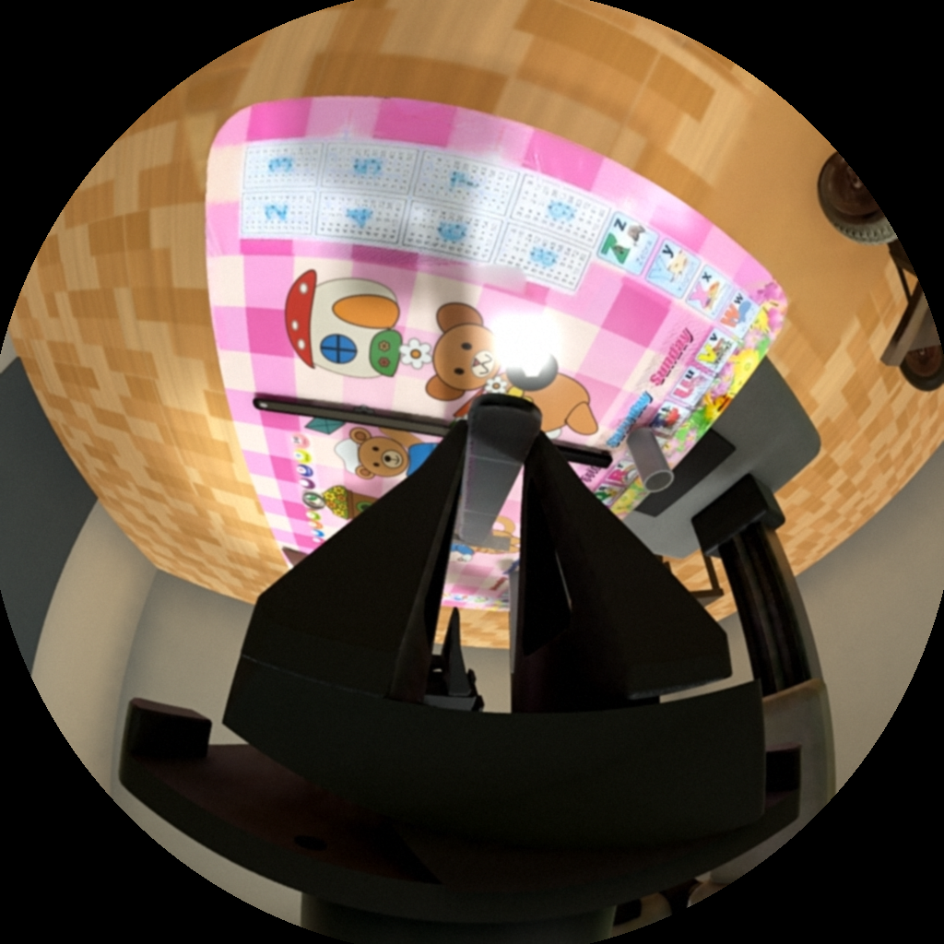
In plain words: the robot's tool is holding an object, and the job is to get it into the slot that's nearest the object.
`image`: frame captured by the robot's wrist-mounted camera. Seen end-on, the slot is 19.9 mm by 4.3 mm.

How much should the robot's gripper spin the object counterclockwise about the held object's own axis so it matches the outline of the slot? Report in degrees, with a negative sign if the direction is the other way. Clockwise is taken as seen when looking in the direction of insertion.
4
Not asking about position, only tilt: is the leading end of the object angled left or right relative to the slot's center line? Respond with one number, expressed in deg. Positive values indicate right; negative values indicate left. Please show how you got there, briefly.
Leading end at [471, 540]
50 mm back along its center line: [475, 525]
If it were straight, that would be at [489, 541]
The difference has a component of 12.9 px left
At about 1.6 px/mm, that's 12.9 / 1.6 = 8.1 mm
Its tail end leans asin(8.1 / 50) = 9° that way, so its leading end points right
Answer: 9
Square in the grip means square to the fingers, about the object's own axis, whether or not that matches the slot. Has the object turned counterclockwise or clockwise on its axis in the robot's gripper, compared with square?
clockwise
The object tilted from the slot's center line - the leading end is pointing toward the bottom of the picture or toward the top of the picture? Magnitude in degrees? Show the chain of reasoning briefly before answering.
Leading end at [471, 540]
50 mm back along its center line: [475, 525]
If it were straight, that would be at [489, 541]
The difference has a component of 16.1 px toward the top of the picture
At about 1.64 px/mm, that's 16.1 / 1.64 = 9.8 mm
Its tail end leans asin(9.8 / 50) = 11° that way, so its leading end points toward the bottom of the picture
Answer: down, 11 deg
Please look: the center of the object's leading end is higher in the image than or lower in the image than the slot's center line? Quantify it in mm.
lower, 1.3 mm
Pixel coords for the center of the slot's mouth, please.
[465, 538]
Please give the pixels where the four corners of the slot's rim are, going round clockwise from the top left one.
[452, 533], [478, 537], [477, 542], [452, 539]
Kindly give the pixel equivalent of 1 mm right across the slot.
1.3
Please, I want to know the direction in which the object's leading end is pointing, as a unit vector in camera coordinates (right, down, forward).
[-0.05, 0.38, 0.92]
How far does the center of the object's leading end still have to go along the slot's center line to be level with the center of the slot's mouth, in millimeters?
Unclear when looking along the axis: probably 0 to 19 mm. A side view would settle it.
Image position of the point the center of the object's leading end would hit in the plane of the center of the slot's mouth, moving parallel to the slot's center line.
[470, 540]
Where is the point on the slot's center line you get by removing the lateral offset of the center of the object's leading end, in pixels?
[465, 538]
